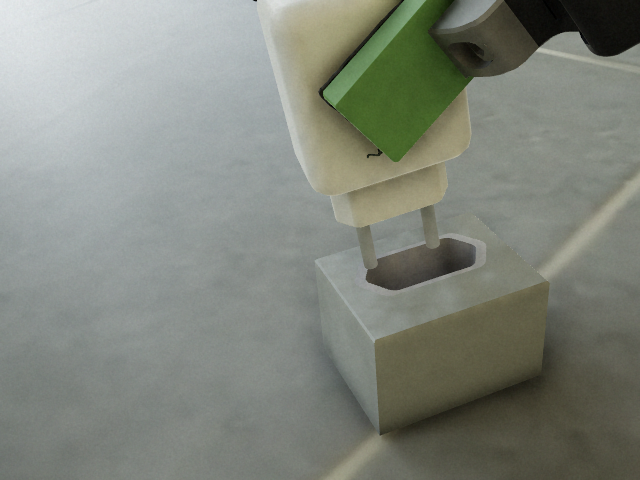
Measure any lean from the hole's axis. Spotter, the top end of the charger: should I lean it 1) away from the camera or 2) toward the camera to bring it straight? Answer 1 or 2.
1

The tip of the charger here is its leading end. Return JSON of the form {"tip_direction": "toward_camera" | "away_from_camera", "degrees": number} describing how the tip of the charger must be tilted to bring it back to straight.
{"tip_direction": "toward_camera", "degrees": 3}

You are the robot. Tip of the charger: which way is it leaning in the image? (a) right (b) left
a

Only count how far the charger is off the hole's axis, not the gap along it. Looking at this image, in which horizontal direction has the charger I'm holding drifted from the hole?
To the left.

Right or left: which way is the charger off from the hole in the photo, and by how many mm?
Left, 5.4 mm
